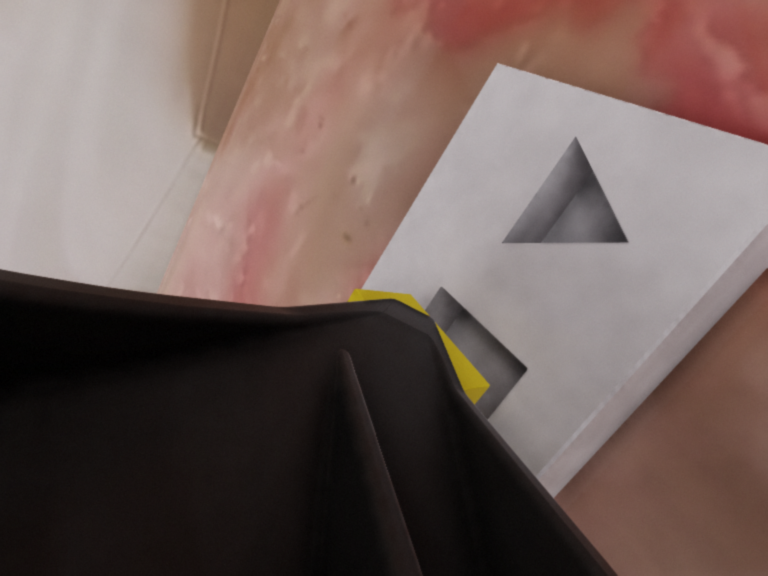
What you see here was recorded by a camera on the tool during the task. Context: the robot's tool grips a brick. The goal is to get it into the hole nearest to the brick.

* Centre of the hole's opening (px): [443, 373]
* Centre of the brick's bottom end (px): [413, 381]
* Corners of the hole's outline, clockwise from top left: [441, 285], [528, 368], [445, 472], [379, 377]
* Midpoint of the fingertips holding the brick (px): [370, 359]
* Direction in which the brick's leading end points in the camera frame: [0.71, 0.08, 0.70]
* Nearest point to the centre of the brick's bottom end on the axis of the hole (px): [426, 372]
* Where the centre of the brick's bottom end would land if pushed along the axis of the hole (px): [429, 382]
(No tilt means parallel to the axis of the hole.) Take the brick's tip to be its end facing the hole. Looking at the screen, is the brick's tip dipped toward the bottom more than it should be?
No
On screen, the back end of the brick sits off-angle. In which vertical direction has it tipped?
Down
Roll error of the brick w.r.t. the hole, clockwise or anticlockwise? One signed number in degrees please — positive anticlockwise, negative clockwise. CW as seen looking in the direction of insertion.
-4
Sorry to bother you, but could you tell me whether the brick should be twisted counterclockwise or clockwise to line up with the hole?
Counterclockwise
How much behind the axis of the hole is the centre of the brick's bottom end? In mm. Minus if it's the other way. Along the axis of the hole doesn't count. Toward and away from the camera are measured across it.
4.2
